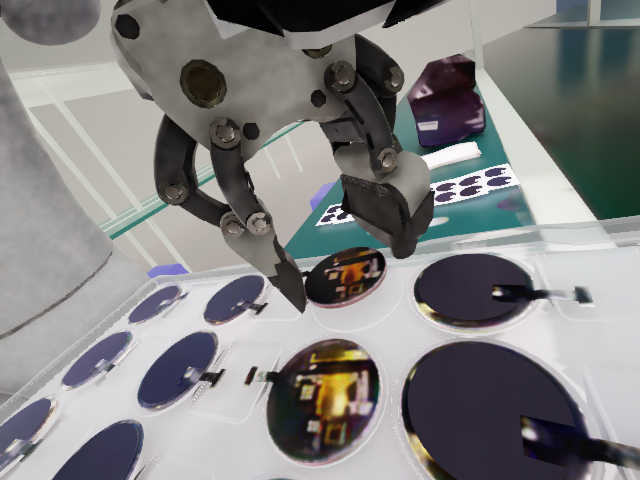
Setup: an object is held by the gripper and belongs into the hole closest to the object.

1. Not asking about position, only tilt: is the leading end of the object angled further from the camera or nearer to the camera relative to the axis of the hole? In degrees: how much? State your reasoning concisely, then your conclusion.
Leading end at (345, 276)
10 mm back along its center line: (338, 262)
If it were straight, that would be at (338, 262)
The difference has a component of 0.1 px further from the camera
At about 1.04 px/mm, that's 0.1 / 1.04 = 0.1 mm
Its rear end leans asin(0.1 / 10) = 1° that way, so its leading end points nearer to the camera
Answer: Nearer, 1 degree

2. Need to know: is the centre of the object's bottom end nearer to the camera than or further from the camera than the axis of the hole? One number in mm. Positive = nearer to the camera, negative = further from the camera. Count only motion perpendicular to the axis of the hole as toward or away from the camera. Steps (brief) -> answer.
Leading end at (345, 276), hole at (354, 291)
Gap along the axis ≈ 6.6 mm
Pushed straight in, it lands at (349, 286)
Its miss has a component of 7.2 px further from the camera
Scale that way ≈ 1.19 px/mm
Offset = 7.2 / 1.19 = 6.1 mm
Answer: -6.1

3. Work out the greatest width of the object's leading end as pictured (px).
88 px

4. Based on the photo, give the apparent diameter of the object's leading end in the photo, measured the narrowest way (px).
51 px

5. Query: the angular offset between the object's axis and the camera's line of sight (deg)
55 degrees
